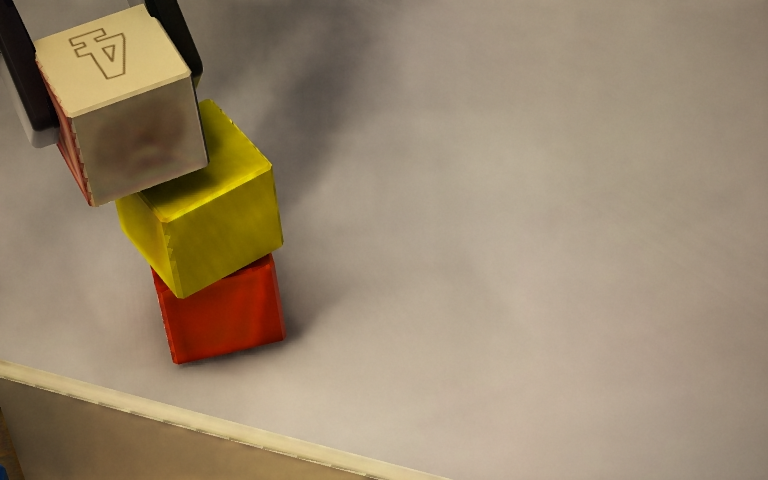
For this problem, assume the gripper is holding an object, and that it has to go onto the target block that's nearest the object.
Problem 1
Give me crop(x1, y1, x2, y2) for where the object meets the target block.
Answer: crop(0, 0, 470, 470)
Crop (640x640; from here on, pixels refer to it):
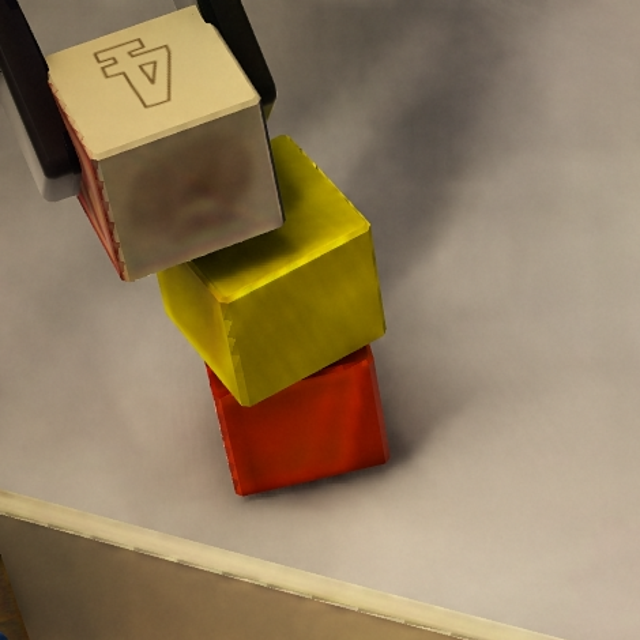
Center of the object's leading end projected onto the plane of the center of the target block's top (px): [182, 228]
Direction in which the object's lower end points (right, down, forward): [0.09, 0.71, 0.70]
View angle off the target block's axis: 46 degrees
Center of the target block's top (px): [254, 213]
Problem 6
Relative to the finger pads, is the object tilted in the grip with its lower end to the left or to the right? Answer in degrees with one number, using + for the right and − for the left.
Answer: 0
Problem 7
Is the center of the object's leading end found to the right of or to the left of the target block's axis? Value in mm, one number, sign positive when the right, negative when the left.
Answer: -13
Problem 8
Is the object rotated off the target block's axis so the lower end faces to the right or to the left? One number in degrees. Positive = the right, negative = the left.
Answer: 0
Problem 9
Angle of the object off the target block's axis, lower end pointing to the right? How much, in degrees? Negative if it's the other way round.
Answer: 0
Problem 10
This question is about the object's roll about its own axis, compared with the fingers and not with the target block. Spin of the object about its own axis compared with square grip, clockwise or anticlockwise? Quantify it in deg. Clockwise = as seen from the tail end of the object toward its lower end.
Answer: 0 degrees
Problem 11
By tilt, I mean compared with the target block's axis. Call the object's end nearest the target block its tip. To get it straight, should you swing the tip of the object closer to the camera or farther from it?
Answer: farther
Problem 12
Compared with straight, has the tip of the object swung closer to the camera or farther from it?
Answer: closer
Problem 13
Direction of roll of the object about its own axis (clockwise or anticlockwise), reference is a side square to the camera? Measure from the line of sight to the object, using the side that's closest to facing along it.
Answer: Anticlockwise
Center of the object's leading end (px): [177, 205]
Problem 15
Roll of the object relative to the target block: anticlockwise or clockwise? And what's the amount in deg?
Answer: Clockwise, 9 degrees
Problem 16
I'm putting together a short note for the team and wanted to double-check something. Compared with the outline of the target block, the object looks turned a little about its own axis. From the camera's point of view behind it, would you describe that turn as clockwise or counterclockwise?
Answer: Clockwise
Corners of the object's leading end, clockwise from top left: [69, 184], [227, 126], [288, 227], [125, 288]
